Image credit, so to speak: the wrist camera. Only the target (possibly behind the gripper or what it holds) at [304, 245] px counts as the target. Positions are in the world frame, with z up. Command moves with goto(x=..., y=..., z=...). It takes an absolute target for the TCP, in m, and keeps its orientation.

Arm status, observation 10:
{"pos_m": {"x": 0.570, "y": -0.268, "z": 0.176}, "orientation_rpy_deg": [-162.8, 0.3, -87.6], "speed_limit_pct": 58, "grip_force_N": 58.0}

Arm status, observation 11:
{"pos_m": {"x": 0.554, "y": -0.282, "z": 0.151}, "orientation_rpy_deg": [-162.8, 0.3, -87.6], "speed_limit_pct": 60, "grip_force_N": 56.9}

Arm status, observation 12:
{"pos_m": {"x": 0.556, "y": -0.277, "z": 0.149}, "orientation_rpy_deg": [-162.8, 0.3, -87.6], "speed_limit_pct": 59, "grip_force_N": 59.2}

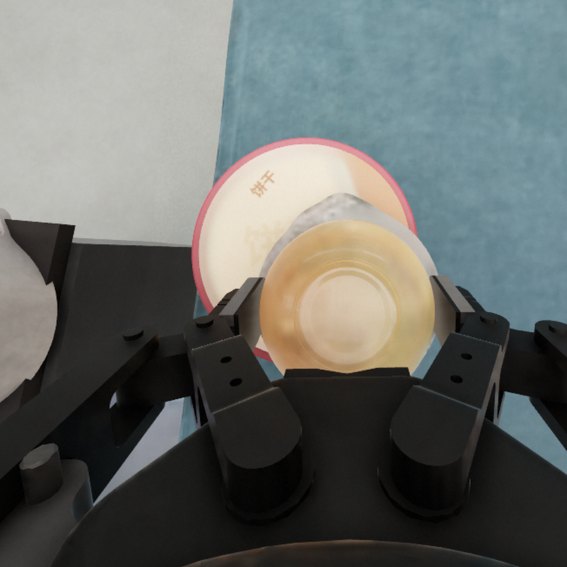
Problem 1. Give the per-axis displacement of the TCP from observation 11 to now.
{"x": 0.002, "y": 0.005, "z": -0.002}

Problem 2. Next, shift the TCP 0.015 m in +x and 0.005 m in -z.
goto(x=0.571, y=-0.277, z=0.144)
